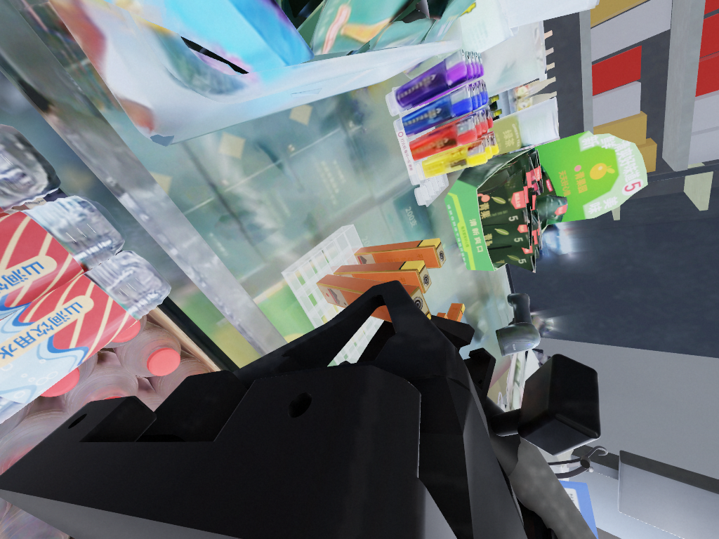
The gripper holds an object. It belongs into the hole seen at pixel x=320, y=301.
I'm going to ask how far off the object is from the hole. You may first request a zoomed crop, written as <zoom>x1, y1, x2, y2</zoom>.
<zoom>280, 240, 380, 340</zoom>
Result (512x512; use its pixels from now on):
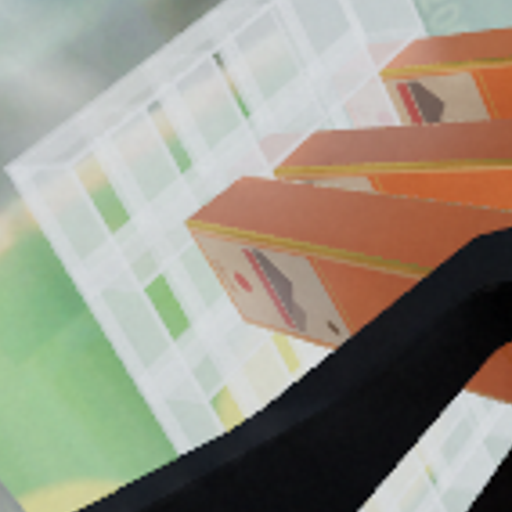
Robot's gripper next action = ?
Tilt the object's tail end 6.1° up in the image and 11.1° away from the camera, pivoting on its leading end. Shift the object 9.0 mm down in the image and 0.6 mm toward the camera. Then push it straight in.
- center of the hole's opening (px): (207, 313)
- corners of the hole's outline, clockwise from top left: (144, 289), (207, 230), (265, 335), (206, 396)
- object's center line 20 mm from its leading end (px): (325, 266)
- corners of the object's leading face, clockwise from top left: (180, 221), (243, 172), (302, 274), (243, 324)
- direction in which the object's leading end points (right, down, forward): [-0.60, -0.05, 0.80]
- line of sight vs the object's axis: 30.7°
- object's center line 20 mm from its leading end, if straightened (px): (350, 251)
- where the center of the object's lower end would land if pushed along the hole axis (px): (215, 248)
